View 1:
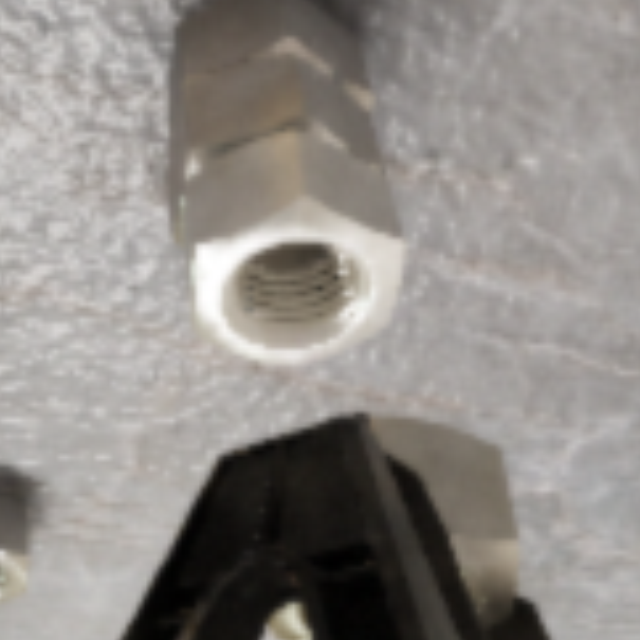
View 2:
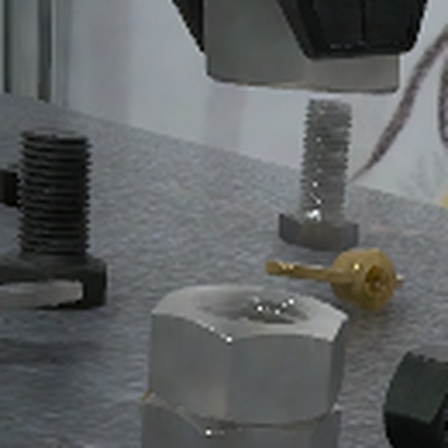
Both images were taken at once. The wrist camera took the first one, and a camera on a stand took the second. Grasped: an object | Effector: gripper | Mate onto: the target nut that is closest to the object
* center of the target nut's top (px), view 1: [298, 296]
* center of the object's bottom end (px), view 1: [378, 490]
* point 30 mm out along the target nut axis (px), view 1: [340, 516]
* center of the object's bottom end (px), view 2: [304, 87]
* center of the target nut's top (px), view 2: [255, 305]
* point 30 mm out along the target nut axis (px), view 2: [272, 77]
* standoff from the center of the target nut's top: 29 mm
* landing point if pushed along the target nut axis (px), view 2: [286, 304]
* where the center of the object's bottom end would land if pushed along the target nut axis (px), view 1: [332, 276]

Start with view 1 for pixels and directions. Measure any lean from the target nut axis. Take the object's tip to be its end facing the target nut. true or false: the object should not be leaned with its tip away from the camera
true

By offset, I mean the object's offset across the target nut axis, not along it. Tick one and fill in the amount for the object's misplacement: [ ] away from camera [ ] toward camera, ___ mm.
Toward camera, 2 mm

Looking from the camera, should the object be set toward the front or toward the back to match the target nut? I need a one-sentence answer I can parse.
It should be set toward the back.

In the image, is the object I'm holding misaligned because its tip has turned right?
Yes

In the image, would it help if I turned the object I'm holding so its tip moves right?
No
